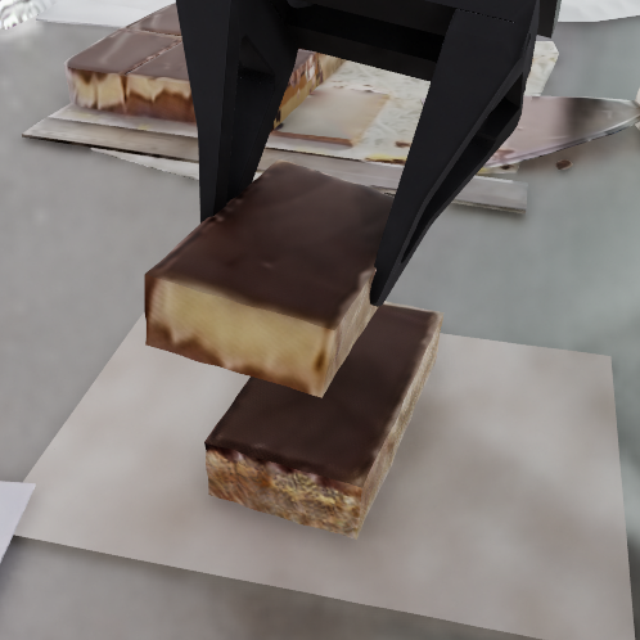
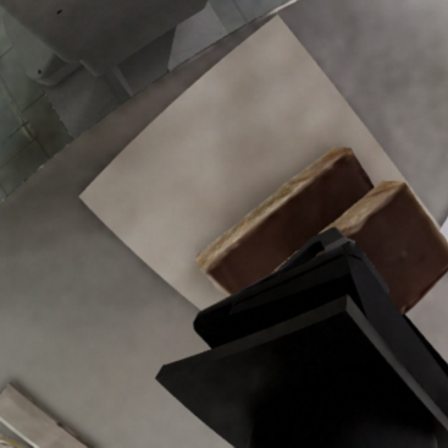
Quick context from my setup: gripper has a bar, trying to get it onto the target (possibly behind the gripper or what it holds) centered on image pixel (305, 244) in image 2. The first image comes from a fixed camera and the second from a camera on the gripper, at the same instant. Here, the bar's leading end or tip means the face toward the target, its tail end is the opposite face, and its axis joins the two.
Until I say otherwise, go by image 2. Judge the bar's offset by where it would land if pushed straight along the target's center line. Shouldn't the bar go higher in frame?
Yes
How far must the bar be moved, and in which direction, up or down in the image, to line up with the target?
11 mm up
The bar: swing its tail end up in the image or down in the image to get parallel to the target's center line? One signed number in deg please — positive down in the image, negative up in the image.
+4
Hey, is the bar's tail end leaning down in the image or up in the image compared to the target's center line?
Up
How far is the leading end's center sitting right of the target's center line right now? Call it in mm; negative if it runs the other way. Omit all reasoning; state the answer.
+13
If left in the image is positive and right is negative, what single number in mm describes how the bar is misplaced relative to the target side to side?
-13 mm
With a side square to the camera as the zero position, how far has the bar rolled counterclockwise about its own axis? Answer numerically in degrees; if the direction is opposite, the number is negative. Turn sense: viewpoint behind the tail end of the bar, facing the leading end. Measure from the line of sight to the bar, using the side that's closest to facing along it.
-18
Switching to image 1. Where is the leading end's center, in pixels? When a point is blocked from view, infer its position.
(289, 298)
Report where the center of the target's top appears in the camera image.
(334, 368)
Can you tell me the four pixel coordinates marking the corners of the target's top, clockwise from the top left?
(317, 284), (443, 310), (358, 483), (200, 441)
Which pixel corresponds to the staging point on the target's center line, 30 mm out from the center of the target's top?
(339, 293)
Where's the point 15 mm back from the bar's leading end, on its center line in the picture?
(295, 257)
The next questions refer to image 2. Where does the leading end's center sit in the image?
(347, 274)
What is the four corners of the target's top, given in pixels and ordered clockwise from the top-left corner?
(200, 271), (353, 149), (394, 219), (259, 335)
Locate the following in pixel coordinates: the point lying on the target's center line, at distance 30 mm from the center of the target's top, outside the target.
(328, 260)
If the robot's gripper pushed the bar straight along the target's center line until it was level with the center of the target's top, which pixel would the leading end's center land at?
(326, 259)
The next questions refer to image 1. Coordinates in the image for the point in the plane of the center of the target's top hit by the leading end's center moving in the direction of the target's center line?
(288, 365)
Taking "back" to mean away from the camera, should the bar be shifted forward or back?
forward
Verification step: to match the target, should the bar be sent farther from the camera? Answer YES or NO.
NO
